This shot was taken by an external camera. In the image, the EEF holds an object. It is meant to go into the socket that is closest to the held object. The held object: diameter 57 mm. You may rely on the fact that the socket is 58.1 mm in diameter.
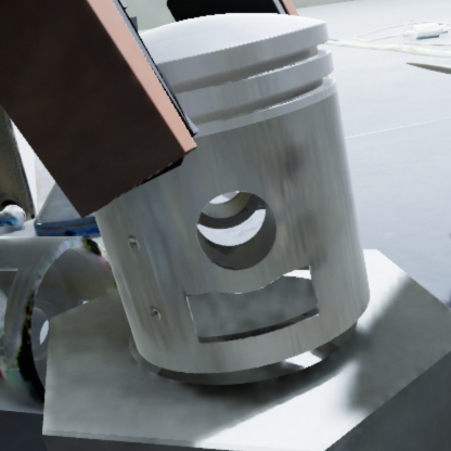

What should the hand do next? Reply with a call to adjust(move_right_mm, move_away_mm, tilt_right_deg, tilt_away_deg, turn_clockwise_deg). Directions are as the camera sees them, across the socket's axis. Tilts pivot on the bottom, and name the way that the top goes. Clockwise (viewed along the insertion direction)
adjust(-2.5, 7.2, 5, -3, 0)
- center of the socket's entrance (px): (243, 321)
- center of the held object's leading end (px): (252, 312)
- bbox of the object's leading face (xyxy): [136, 265, 369, 373]
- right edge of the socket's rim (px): (355, 306)
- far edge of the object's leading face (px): (246, 272)
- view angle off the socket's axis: 63.0 degrees
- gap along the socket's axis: 5.9 mm
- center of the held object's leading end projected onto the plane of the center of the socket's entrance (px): (254, 333)
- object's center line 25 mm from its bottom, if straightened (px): (238, 213)
